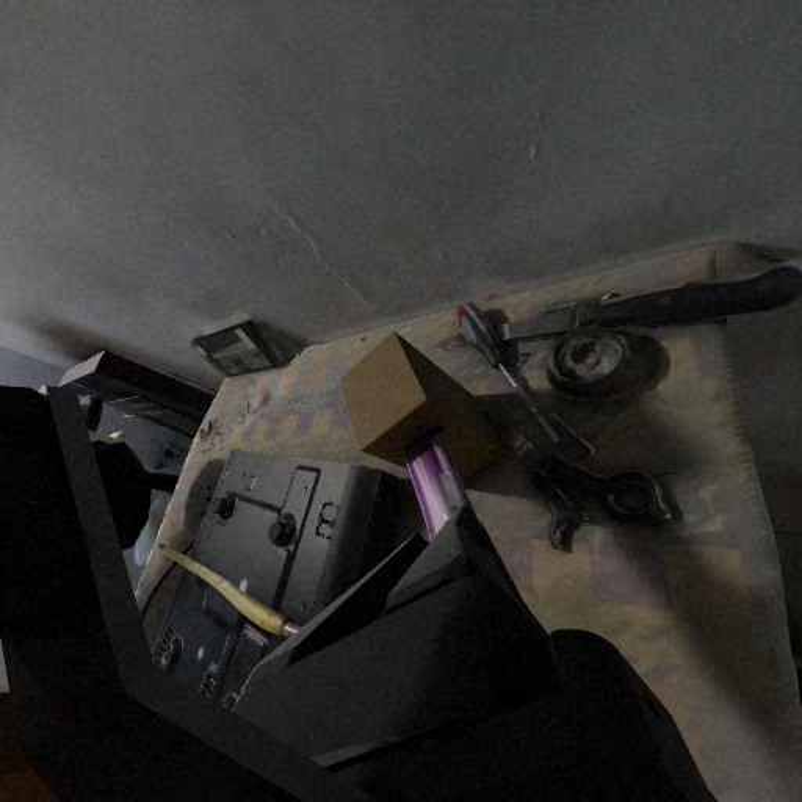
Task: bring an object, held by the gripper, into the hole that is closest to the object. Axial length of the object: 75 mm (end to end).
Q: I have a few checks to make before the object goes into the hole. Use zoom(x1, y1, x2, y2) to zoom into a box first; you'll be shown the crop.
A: zoom(350, 400, 510, 560)
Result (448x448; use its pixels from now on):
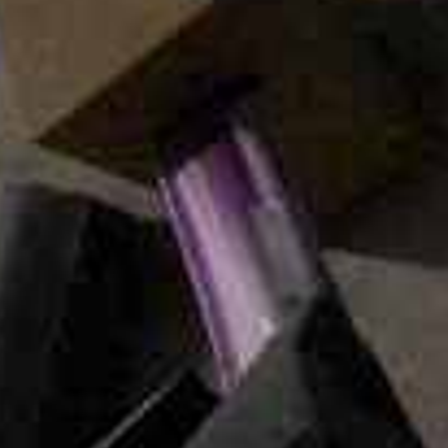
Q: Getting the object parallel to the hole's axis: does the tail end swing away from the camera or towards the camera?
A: away
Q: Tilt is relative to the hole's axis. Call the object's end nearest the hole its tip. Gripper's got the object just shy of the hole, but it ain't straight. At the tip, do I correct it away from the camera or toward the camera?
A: Toward
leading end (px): (198, 127)
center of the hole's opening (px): (206, 112)
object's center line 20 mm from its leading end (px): (231, 219)
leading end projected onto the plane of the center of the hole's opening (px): (192, 112)
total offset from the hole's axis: 3.1 mm
